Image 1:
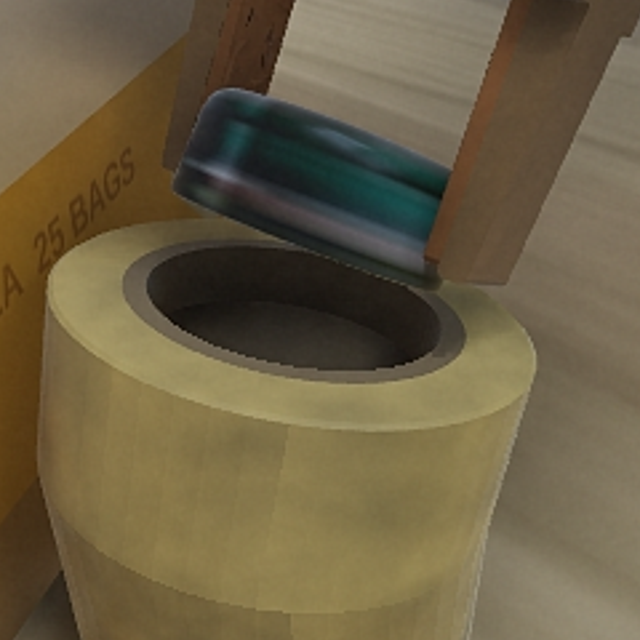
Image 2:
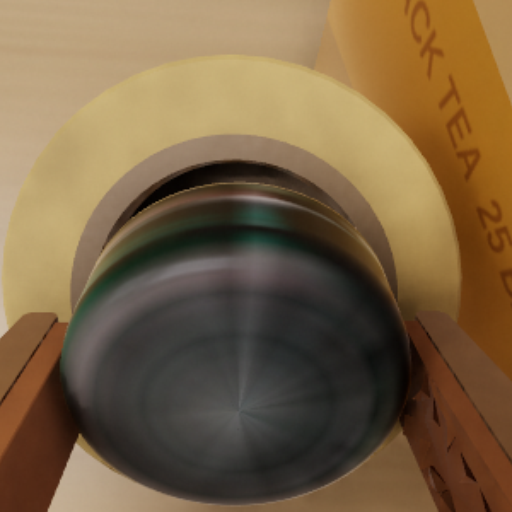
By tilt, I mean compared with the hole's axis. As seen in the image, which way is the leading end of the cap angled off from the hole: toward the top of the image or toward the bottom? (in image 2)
top

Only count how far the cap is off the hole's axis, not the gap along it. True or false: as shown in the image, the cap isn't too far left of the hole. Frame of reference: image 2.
True

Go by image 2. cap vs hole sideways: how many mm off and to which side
0.6 mm, right
